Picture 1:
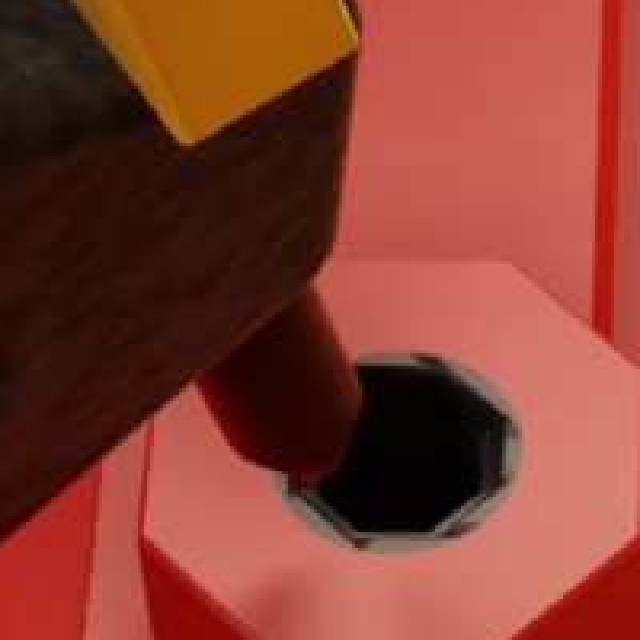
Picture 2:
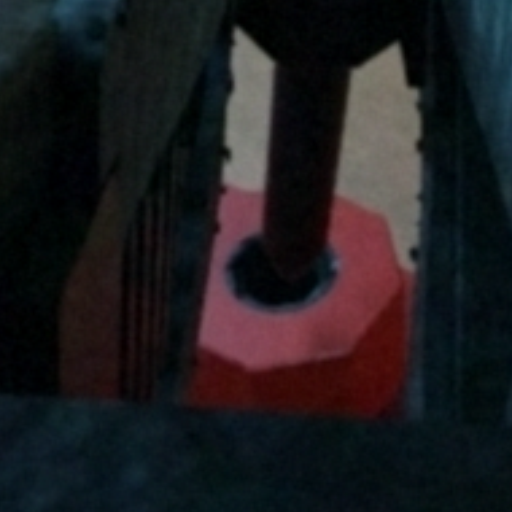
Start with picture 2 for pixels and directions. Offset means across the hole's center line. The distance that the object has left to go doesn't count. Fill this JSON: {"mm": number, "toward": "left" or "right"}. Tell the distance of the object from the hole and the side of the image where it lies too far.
{"mm": 0.9, "toward": "right"}

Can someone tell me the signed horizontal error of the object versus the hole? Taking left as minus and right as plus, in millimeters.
+0.9 mm

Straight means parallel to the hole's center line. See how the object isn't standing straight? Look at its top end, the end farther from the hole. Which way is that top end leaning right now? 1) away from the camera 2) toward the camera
2

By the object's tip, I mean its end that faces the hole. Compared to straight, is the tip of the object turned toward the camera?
No

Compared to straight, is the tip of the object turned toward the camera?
No

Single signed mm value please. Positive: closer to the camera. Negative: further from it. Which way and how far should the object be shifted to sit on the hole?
-4.7

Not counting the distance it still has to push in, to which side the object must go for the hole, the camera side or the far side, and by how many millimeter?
To the far side, 4.7 mm.

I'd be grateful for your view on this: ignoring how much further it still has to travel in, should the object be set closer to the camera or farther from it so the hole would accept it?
farther

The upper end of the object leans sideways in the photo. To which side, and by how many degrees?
Right, 5°

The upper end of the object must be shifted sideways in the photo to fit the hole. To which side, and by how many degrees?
Left, 5°

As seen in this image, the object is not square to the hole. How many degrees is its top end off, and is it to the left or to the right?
5 degrees, to the right
